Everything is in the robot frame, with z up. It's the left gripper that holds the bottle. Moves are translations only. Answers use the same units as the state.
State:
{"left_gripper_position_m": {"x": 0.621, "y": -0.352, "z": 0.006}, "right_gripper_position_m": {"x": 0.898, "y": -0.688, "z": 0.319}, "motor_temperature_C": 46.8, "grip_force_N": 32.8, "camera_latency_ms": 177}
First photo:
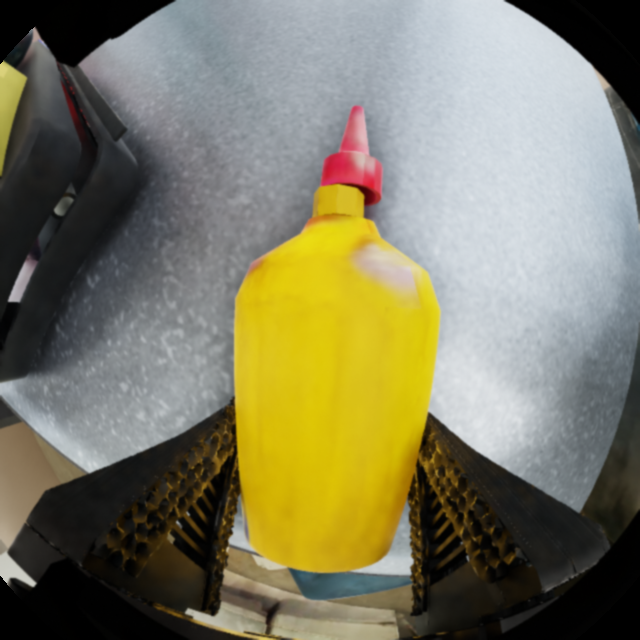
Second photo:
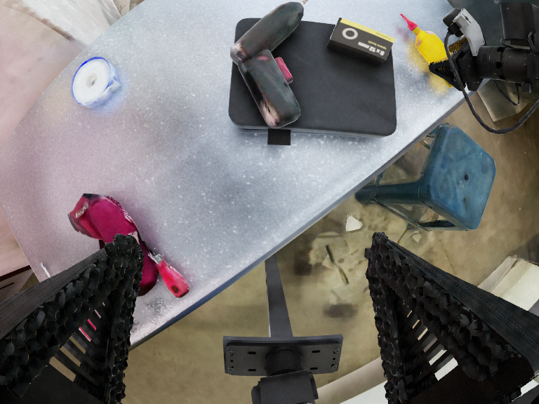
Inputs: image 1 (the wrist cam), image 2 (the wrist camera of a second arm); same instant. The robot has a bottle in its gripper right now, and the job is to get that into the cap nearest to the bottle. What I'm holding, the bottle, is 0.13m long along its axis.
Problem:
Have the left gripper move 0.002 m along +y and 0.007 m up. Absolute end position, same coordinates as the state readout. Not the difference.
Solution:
{"x": 0.621, "y": -0.350, "z": 0.013}
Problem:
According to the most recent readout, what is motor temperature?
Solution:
46.8 C
